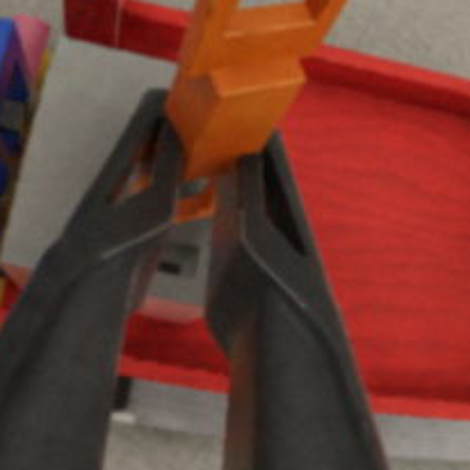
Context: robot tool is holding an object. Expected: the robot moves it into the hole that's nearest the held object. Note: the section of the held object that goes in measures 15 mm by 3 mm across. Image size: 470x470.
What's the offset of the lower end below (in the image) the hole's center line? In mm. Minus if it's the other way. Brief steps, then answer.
Lower end at (170, 216), hole at (145, 251)
Gap along the axis ≈ 1.7 mm
Pushed straight in, it lands at (168, 218)
Its miss has a component of 34.9 px up in the image
Scale that way ≈ 6.16 px/mm
Offset = 34.9 / 6.16 = 5.7 mm
Answer: -5.7
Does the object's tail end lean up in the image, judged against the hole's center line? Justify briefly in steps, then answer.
Lower end at (170, 216)
50 mm back along its center line: (256, 37)
If it were straight, that would be at (233, 117)
The difference has a component of 85.9 px up in the image
At about 9.52 px/mm, that's 85.9 / 9.52 = 9.0 mm
Its tail end leans asin(9.0 / 50) = 10° that way, so its lower end points down in the image
Answer: yes
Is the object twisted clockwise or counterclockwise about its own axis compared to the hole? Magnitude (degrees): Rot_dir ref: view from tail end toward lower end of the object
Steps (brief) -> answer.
Across its lower end, its midline runs from (124, 226) to (213, 205)
Matched to the hole, that would run from (123, 205) to (215, 226)
So it's rolled about 27° counterclockwise
Answer: 27° counterclockwise
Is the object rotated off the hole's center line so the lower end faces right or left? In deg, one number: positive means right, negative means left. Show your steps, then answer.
Lower end at (170, 216)
50 mm back along its center line: (256, 37)
If it were straight, that would be at (233, 117)
The difference has a component of 26.1 px right
At about 10.04 px/mm, that's 26.1 / 10.04 = 2.6 mm
Its tail end leans asin(2.6 / 50) = 3° that way, so its lower end points left
Answer: -3
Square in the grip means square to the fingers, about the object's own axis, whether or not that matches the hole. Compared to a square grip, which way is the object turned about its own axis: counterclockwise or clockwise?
counterclockwise
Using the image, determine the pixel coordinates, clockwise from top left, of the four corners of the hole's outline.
(95, 224), (200, 247), (195, 278), (88, 255)
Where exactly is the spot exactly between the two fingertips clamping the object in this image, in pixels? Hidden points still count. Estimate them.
(223, 108)
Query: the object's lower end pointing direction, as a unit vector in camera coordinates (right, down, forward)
[-0.24, 0.51, 0.82]
